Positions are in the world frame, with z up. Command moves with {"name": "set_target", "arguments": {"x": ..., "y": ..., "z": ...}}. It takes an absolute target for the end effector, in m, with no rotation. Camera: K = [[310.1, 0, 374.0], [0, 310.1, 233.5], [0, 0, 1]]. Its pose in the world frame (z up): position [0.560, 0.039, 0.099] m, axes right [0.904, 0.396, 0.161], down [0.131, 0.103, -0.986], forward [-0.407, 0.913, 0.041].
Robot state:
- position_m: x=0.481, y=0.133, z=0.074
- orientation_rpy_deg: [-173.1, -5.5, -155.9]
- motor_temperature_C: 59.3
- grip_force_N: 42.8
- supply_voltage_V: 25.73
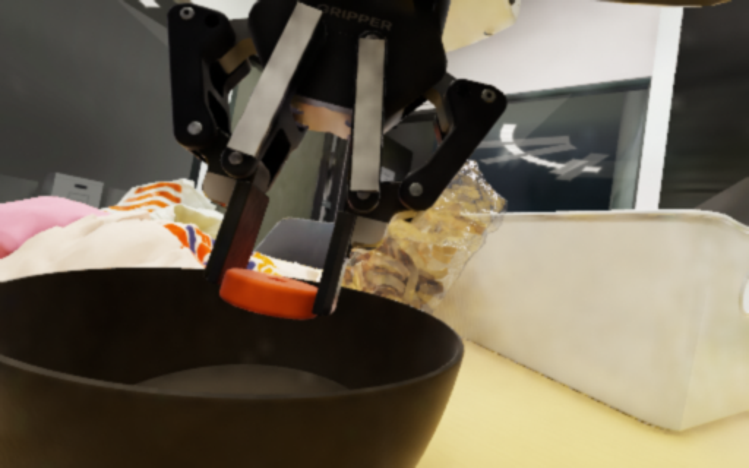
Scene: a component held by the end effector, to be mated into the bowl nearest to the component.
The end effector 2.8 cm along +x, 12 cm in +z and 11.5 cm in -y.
{"name": "set_target", "arguments": {"x": 0.509, "y": 0.018, "z": 0.194}}
